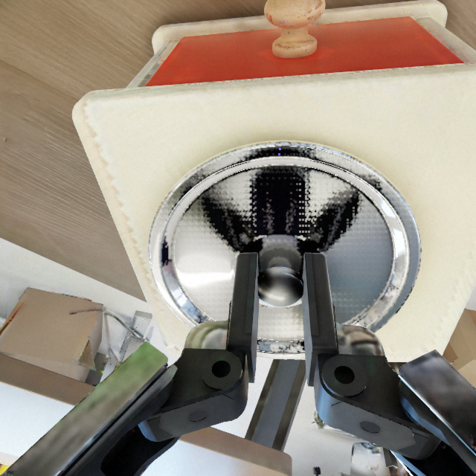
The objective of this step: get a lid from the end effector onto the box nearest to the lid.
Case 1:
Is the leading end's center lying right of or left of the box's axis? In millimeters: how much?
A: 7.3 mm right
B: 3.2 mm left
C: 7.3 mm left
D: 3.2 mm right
C
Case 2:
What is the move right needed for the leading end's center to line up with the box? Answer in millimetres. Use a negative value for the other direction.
7.3
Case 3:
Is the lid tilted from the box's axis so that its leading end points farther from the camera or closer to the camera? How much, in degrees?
farther, 8 deg
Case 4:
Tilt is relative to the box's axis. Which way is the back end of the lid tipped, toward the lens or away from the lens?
Toward the lens
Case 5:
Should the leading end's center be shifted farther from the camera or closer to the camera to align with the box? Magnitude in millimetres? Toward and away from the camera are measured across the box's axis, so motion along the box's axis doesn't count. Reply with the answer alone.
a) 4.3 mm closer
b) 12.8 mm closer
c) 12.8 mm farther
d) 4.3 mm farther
c
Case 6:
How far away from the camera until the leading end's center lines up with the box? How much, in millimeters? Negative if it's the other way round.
12.8
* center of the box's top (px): [297, 265]
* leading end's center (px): [279, 266]
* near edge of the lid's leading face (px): [275, 158]
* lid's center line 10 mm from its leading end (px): [279, 283]
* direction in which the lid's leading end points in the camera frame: [0.09, -0.55, 0.83]
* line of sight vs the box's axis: 46 deg
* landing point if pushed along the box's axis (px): [279, 243]
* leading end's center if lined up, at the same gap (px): [298, 288]
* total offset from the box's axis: 14.7 mm
